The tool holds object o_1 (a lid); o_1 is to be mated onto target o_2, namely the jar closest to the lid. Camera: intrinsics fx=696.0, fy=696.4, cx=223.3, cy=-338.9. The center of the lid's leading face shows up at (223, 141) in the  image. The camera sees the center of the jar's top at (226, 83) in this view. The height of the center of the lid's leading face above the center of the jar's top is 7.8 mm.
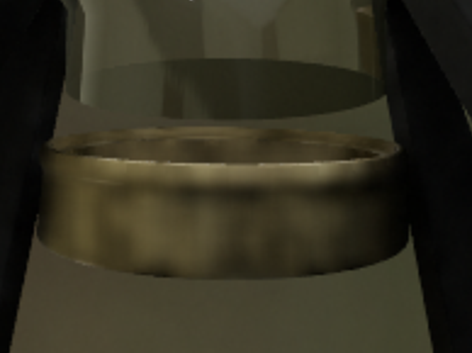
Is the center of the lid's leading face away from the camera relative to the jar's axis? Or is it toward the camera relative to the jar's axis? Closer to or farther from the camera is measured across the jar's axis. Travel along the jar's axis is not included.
away
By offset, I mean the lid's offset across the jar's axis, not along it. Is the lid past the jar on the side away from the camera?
Yes
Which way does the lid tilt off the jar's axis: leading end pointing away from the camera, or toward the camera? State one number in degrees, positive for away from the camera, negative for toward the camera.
8
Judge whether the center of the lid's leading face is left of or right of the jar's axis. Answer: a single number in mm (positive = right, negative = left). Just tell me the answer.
-0.3
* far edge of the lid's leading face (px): (223, 126)
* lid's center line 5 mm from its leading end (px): (223, 188)
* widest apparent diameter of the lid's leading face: 367 px
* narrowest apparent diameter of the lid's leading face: 38 px
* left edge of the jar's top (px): (66, 82)
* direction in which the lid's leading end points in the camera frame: [0.01, -0.87, 0.50]
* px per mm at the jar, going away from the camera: 1.5
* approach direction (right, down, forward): [0.00, -0.93, 0.37]
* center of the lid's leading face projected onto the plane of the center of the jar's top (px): (223, 75)
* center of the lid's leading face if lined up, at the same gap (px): (225, 154)
